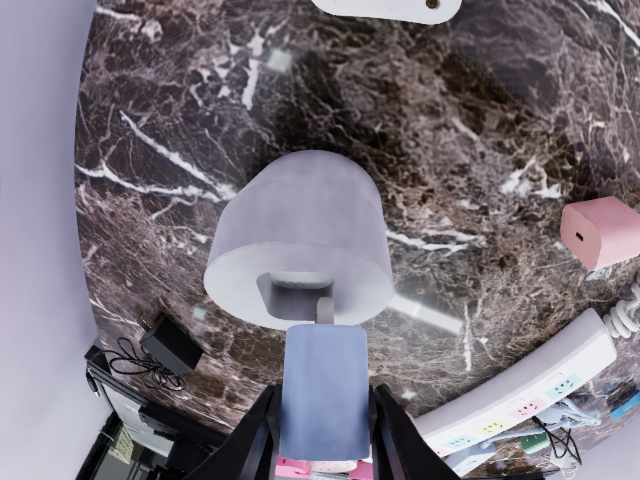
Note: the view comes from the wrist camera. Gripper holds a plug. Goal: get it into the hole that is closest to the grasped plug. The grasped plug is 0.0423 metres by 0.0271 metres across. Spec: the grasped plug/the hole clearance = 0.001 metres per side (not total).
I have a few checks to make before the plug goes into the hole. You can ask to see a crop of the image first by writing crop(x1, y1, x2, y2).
crop(230, 200, 510, 480)
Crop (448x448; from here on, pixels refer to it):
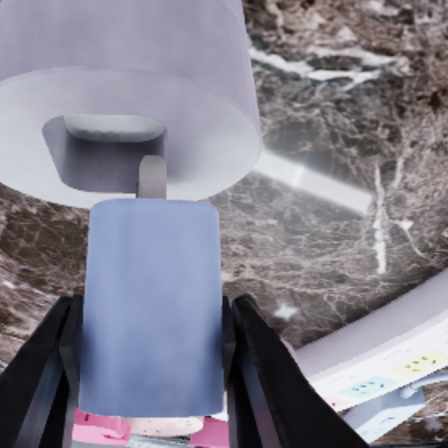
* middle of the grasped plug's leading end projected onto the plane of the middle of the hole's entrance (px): (150, 161)
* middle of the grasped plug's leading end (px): (150, 166)
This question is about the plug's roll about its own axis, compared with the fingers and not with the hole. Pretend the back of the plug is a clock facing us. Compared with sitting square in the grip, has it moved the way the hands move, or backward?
It has moved the way the hands move, 5°.
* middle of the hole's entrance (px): (108, 160)
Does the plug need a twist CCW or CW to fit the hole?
It needs a 5° twist CCW.
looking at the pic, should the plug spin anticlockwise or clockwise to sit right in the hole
anticlockwise
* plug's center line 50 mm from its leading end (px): (146, 371)
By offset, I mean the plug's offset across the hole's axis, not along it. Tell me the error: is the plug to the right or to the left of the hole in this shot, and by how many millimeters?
To the right, 10 millimeters
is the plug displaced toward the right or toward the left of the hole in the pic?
toward the right
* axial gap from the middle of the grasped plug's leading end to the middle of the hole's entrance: 1 mm
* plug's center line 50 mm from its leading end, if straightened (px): (148, 372)
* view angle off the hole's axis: 64°
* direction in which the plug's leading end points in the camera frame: [0.02, -0.80, 0.59]
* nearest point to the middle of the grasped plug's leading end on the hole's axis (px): (108, 165)
